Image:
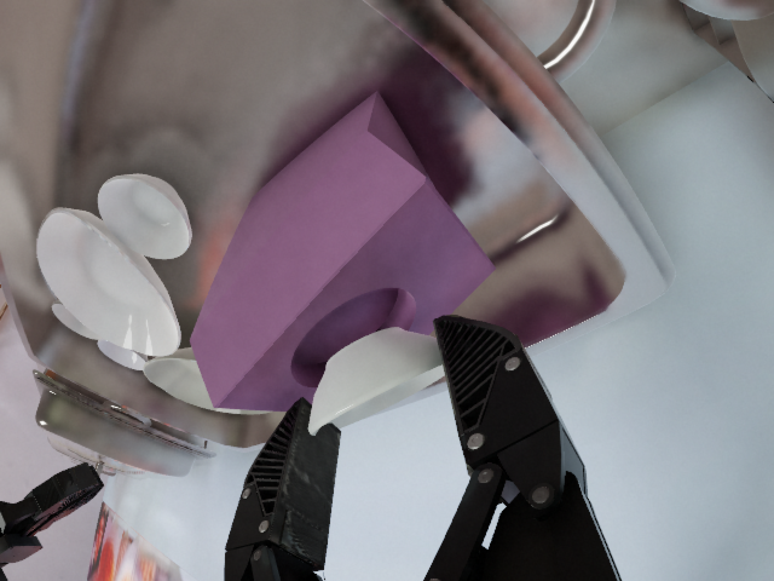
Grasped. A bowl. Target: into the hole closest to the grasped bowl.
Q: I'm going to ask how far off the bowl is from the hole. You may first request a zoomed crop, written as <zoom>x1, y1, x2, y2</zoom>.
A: <zoom>260, 220, 480, 440</zoom>
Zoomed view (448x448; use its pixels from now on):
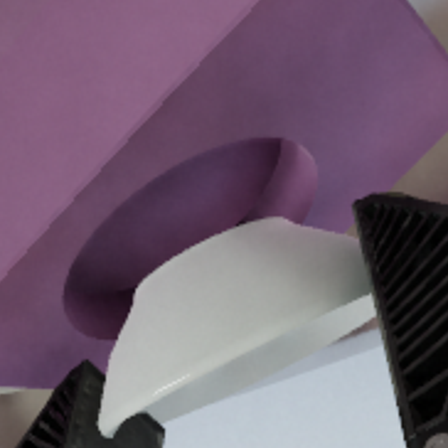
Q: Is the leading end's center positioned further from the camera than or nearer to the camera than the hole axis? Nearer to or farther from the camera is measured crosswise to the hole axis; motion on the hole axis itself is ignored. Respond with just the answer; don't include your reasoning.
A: nearer
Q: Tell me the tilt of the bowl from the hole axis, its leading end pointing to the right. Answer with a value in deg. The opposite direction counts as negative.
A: 8
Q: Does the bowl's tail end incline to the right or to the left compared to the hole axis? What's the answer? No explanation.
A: left
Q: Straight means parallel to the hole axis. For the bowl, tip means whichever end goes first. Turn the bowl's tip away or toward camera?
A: away
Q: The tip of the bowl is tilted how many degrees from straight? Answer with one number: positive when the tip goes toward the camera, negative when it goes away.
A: +13°
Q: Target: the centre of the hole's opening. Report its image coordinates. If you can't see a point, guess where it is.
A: [196, 248]
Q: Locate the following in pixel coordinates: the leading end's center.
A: [212, 261]
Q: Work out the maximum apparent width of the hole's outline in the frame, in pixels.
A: 294 px
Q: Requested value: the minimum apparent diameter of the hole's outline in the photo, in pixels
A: 140 px
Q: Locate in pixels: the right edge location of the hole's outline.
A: [316, 164]
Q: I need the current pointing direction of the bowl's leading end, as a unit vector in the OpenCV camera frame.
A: [-0.45, -0.83, 0.33]
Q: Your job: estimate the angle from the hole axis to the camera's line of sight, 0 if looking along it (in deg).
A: 62°
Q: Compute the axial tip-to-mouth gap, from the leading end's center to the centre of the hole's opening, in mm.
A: 6.0 mm
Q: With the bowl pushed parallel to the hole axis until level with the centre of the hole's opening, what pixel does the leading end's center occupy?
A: [198, 240]
